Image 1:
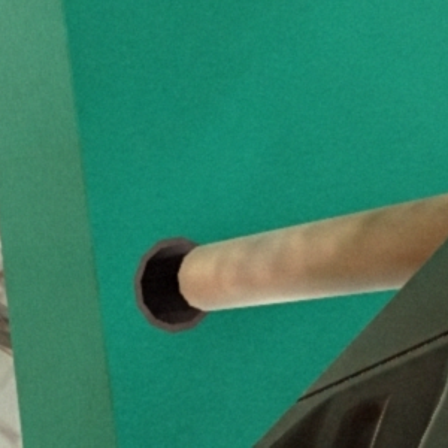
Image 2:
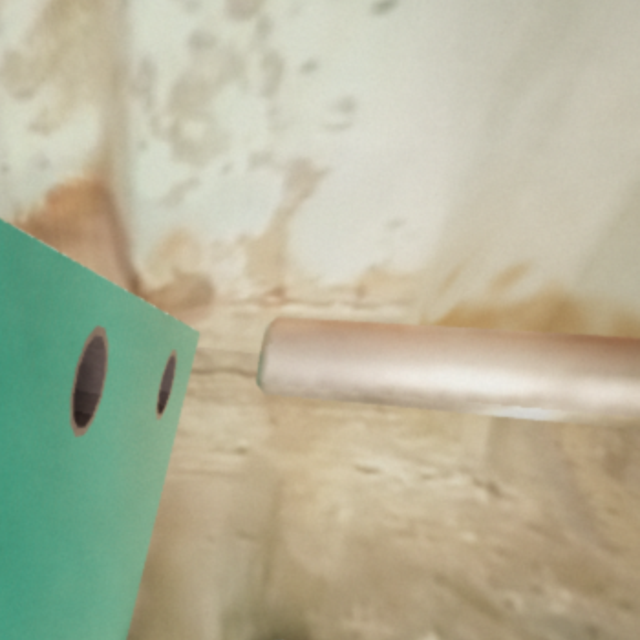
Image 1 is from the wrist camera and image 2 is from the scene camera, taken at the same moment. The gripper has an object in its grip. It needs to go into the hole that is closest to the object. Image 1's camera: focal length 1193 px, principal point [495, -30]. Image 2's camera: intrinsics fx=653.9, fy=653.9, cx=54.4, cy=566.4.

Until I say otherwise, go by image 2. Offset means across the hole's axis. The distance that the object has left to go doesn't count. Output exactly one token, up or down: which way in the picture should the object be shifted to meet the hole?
down
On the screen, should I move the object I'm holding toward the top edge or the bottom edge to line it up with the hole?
bottom
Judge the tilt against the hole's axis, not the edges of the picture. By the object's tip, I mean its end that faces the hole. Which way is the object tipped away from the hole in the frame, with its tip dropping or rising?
dropping
